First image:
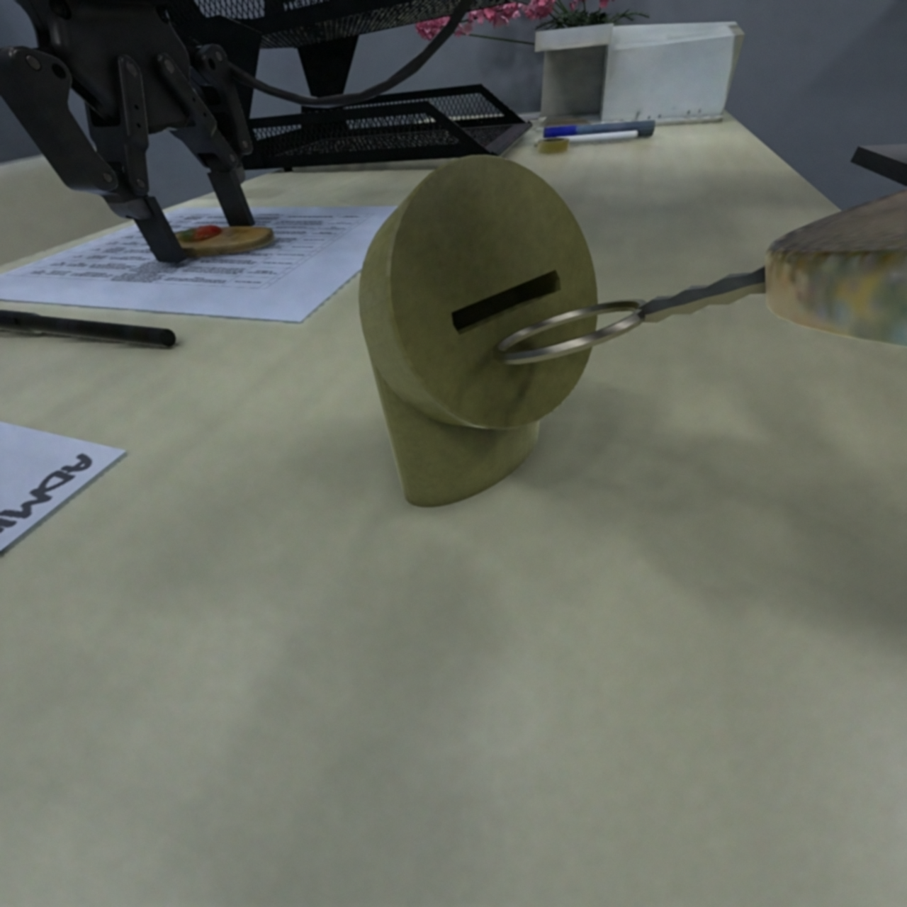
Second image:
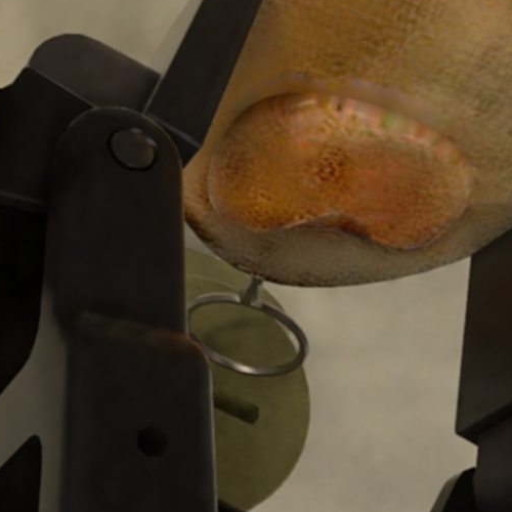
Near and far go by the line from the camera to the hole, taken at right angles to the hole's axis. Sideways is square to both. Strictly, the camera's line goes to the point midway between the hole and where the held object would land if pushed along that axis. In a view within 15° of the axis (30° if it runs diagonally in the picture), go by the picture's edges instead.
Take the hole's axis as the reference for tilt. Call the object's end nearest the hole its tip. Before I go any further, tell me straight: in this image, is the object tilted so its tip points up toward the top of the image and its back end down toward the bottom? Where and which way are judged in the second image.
No
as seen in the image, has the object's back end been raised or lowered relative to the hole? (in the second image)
it's been raised.
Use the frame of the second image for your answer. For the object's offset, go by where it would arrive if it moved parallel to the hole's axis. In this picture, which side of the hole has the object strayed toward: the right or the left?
It has strayed toward the right.
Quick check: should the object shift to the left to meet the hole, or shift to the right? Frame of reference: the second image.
It should shift to the left.
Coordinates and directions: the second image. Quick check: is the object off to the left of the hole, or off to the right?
It's off to the right.
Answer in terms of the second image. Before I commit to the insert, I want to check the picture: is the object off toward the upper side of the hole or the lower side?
It's off toward the upper side in the picture.
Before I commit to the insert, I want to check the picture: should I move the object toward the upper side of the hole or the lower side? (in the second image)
Move it toward the lower side in the picture.
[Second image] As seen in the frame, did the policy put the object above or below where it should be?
Above
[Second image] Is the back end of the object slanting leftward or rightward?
It slants rightward.
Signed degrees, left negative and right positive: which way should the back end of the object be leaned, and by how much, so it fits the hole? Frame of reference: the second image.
-3.0°
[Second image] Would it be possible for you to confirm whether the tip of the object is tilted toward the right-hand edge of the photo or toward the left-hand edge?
It is tilted toward the left-hand edge.
